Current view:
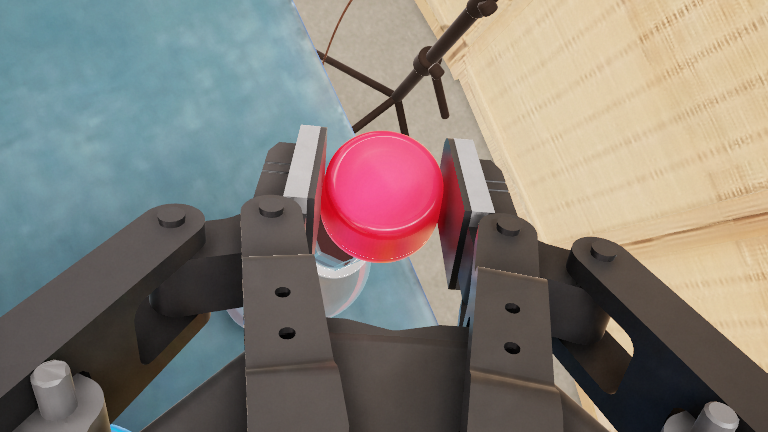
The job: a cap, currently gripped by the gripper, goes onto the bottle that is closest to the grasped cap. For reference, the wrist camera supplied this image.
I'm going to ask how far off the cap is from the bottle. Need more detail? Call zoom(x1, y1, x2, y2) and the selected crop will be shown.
zoom(270, 100, 530, 360)
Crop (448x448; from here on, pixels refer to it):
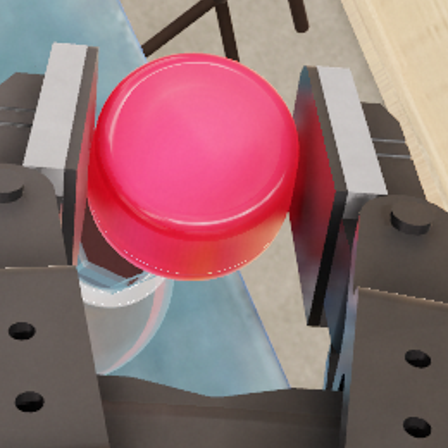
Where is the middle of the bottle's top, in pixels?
x=127, y=223
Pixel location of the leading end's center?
x=188, y=184
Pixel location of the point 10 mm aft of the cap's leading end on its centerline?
x=194, y=159
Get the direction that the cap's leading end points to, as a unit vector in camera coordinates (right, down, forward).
[-0.09, 0.37, 0.92]
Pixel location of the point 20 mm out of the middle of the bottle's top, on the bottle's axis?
x=151, y=205
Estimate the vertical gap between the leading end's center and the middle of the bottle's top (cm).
6.2
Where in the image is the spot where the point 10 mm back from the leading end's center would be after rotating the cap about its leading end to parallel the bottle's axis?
x=208, y=170
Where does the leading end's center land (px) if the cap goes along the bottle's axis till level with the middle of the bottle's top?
x=102, y=246
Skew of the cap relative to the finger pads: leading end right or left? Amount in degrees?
0.1 deg right
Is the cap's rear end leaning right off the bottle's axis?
No
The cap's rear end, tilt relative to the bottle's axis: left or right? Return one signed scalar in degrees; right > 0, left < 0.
-11.8
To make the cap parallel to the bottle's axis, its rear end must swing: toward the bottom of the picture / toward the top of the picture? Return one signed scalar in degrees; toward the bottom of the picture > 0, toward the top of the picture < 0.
9.9
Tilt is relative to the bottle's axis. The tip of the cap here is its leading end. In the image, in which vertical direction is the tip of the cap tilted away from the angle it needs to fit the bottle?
Down
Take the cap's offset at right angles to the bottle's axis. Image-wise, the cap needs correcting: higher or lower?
Higher
